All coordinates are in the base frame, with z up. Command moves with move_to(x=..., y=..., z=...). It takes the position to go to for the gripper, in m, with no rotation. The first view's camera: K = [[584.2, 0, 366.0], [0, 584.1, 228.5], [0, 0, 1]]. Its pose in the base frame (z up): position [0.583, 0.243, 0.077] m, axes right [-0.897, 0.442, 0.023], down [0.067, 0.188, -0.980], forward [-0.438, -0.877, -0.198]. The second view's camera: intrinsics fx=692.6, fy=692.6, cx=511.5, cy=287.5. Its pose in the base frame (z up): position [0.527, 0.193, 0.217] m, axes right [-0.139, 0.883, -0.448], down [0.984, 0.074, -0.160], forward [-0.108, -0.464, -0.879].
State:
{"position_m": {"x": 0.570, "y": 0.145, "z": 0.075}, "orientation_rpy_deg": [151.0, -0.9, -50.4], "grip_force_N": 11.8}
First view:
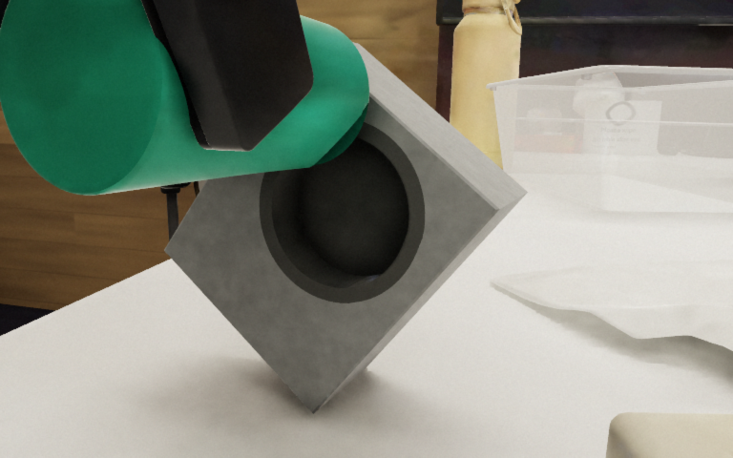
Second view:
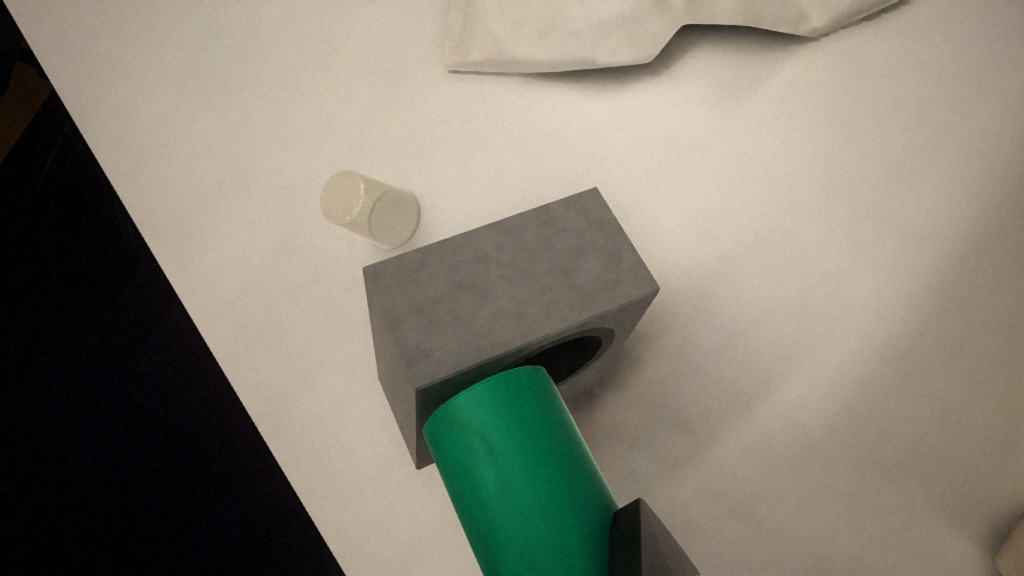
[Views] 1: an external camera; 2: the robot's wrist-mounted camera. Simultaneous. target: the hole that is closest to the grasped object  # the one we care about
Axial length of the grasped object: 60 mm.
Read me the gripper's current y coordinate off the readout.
0.145 m
